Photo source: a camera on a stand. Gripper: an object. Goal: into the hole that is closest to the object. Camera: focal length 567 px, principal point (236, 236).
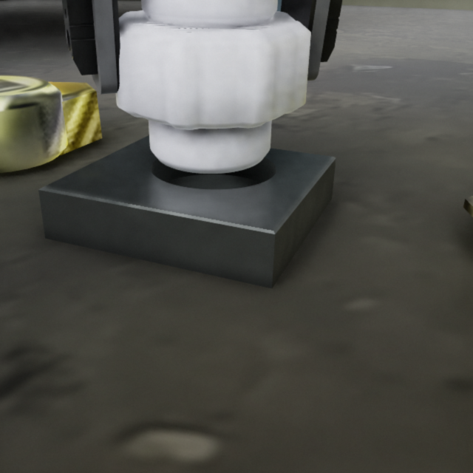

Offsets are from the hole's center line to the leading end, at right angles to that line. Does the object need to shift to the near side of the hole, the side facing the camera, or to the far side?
near
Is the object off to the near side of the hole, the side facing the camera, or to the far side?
far
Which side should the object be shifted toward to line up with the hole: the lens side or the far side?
the lens side
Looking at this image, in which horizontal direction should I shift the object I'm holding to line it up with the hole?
To the right.
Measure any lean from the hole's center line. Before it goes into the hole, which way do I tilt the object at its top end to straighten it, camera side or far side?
Far side
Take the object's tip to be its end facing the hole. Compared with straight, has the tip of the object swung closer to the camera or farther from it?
farther
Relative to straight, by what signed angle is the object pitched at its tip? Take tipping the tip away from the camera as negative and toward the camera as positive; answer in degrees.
-4°
